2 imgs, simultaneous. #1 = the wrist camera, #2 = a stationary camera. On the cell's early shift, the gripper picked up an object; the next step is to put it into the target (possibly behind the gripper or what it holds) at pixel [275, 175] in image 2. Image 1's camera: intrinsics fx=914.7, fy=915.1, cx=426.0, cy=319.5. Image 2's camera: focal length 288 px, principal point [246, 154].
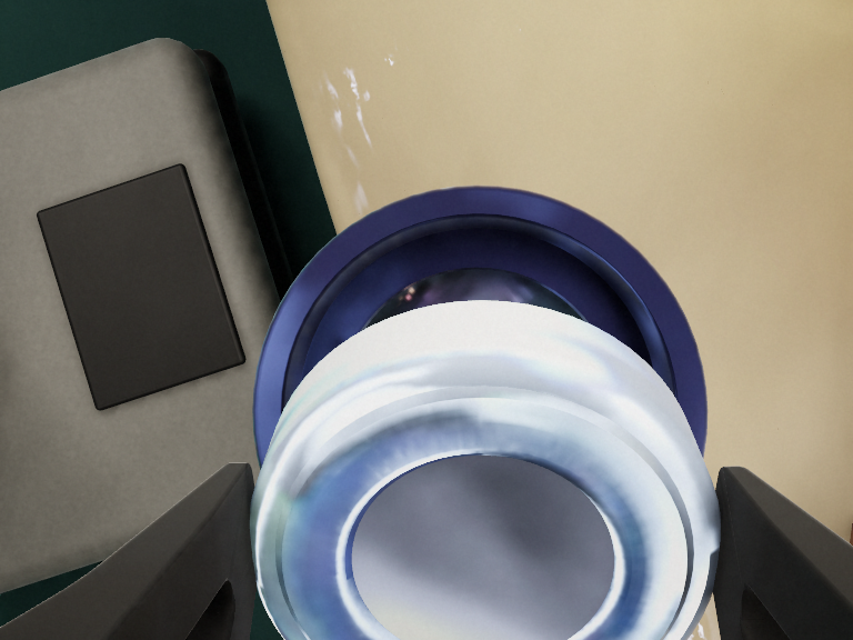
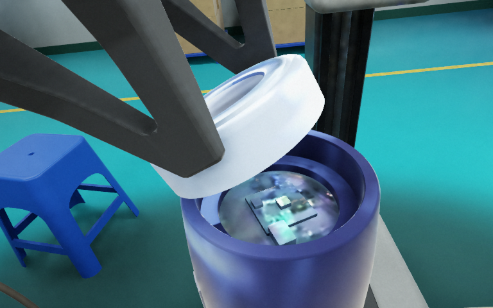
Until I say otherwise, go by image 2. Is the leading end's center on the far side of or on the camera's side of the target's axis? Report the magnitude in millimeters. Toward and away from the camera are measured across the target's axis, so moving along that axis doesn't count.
Far side, 3.0 mm
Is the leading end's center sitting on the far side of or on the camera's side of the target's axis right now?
Far side
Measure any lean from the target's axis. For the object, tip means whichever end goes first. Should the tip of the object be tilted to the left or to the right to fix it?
The tip should be tilted to the left.
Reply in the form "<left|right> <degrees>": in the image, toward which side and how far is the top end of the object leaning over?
left 26
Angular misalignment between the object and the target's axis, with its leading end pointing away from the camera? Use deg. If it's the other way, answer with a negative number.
-9
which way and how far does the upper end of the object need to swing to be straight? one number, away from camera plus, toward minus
-9°
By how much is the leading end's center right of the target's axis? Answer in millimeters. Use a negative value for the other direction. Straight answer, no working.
-10.4
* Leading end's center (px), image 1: [480, 496]
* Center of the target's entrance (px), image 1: [477, 411]
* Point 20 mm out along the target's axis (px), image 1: [478, 420]
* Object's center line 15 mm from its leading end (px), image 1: [482, 569]
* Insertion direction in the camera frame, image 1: [0.05, 0.03, 1.00]
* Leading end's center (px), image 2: [243, 136]
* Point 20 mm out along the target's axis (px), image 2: [273, 129]
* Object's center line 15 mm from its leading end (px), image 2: [219, 101]
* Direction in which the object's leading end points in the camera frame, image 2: [0.52, 0.76, 0.38]
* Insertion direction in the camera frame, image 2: [0.10, 0.81, 0.58]
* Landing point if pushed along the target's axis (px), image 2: [247, 172]
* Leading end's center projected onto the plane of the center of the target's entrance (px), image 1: [479, 480]
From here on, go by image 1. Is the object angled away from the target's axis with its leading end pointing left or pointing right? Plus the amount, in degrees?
0°
